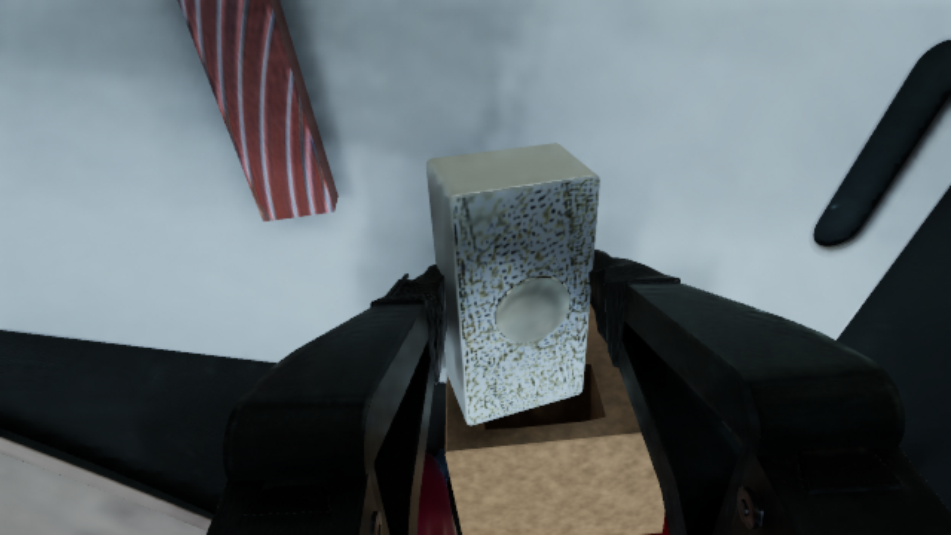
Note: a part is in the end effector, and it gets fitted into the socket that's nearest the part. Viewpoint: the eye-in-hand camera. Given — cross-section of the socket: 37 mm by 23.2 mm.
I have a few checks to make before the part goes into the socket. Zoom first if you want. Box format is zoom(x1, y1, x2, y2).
zoom(280, 65, 750, 535)
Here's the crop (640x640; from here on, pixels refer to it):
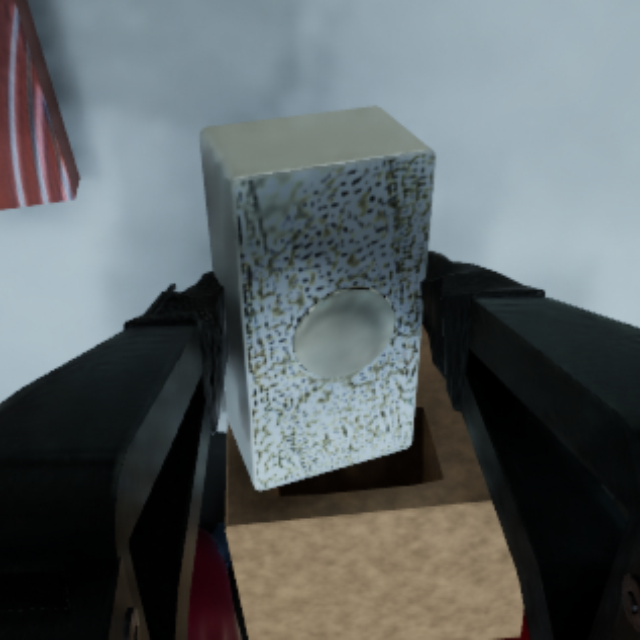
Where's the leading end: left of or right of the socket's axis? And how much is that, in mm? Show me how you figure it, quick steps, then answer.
Leading end at [317, 435], socket at [351, 450]
Gap along the axis ≈ 4.6 mm
Pushed straight in, it lands at [319, 450]
Its miss has a component of 32.0 px left
Scale that way ≈ 4.42 px/mm
Offset = 32.0 / 4.42 = 7.2 mm
Answer: left, 7.2 mm
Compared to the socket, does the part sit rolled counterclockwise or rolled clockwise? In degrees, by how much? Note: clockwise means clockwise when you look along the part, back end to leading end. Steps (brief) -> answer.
Across its leading end, its midline runs from [241, 457] to [390, 415]
Matched to the socket, that would run from [237, 440] to [397, 431]
So it's rolled about 16° counterclockwise
Answer: counterclockwise, 16°
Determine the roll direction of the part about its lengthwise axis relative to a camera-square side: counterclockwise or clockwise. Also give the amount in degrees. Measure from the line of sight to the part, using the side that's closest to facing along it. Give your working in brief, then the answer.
Across its leading end, its midline runs from [241, 457] to [390, 415]
Square to the camera, that would run from [238, 435] to [398, 435]
So it's rolled about 20° counterclockwise
Answer: counterclockwise, 20°
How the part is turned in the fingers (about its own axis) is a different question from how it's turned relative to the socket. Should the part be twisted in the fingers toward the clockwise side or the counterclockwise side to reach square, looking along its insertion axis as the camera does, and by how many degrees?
the clockwise side, 17 degrees
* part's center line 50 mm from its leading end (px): [314, 246]
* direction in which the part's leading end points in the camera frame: [0.05, 0.82, 0.56]
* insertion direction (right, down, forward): [0.11, 0.83, 0.55]
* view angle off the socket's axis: 44°
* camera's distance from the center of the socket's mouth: 17.9 cm
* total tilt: 4°
